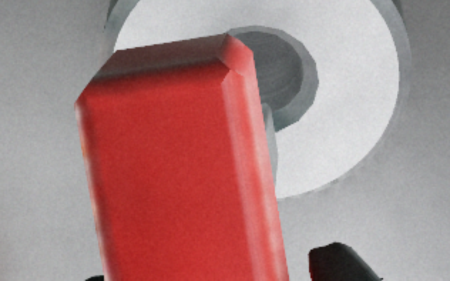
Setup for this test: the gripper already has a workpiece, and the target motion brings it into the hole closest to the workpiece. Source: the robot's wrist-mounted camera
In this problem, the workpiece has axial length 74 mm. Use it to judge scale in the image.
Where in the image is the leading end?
(245, 134)

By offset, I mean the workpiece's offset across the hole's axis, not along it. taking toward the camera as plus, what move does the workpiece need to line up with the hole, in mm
+5.2 mm

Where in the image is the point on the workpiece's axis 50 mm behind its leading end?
(220, 254)

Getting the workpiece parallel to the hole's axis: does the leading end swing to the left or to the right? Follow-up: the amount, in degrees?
left, 2°

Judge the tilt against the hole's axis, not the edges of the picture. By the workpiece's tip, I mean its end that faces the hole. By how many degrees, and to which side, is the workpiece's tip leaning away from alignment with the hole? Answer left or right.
2 degrees, right

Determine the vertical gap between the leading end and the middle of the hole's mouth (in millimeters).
5.4 mm

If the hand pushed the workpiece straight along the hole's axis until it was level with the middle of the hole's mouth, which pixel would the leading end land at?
(246, 113)

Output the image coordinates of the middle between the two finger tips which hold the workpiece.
(217, 278)

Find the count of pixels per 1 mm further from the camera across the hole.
6.2

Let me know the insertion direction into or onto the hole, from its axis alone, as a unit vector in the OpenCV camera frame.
[0.00, -0.42, 0.91]

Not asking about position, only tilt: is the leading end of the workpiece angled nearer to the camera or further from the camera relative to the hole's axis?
further

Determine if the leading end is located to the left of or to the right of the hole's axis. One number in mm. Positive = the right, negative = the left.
-1.2

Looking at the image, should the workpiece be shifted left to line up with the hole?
No

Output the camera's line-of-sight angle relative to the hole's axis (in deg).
31°

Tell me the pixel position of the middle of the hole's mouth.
(255, 81)
